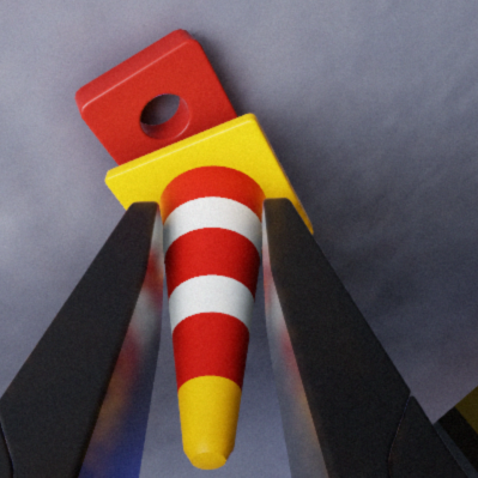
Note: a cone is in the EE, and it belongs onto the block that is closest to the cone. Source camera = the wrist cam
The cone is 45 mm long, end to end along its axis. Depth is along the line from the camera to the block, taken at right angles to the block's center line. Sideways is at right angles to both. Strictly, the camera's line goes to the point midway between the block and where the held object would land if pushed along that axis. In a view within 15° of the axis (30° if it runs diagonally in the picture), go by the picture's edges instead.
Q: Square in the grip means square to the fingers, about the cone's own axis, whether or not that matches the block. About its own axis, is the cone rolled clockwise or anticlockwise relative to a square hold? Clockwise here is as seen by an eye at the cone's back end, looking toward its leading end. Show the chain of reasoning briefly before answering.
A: Across its leading end, its midline runs from (145, 225) to (285, 172)
Square in the fingers, that would run from (135, 202) to (291, 197)
So it's rolled about 24° anticlockwise
So: Anticlockwise
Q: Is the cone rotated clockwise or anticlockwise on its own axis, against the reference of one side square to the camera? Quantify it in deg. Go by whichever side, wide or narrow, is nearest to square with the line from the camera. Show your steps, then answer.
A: Across its leading end, its midline runs from (145, 225) to (285, 172)
Square to the camera, that would run from (135, 198) to (291, 200)
So it's rolled about 27° anticlockwise
So: Anticlockwise, 27 deg
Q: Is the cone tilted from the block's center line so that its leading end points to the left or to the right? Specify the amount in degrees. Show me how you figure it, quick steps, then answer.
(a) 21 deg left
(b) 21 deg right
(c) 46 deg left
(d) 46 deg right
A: Leading end at (213, 199)
30 mm back along its center line: (210, 346)
If it were straight, that would be at (295, 326)
The difference has a component of 81.6 px to the left
At about 7.58 px/mm, that's 81.6 / 7.58 = 10.8 mm
Its back end leans asin(10.8 / 30) = 21° that way, so its leading end points to the right
So: b
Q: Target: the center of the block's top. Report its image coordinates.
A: (187, 153)
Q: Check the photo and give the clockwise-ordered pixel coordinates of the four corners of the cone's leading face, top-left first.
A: (104, 170), (253, 109), (313, 226), (181, 272)
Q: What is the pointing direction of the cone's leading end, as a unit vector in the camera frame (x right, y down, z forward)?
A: [-0.03, -0.54, 0.84]
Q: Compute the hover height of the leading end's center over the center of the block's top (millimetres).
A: 16.0 mm
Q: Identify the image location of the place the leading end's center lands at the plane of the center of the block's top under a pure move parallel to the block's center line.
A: (184, 154)
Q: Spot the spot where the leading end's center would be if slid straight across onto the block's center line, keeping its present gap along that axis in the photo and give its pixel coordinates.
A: (217, 198)
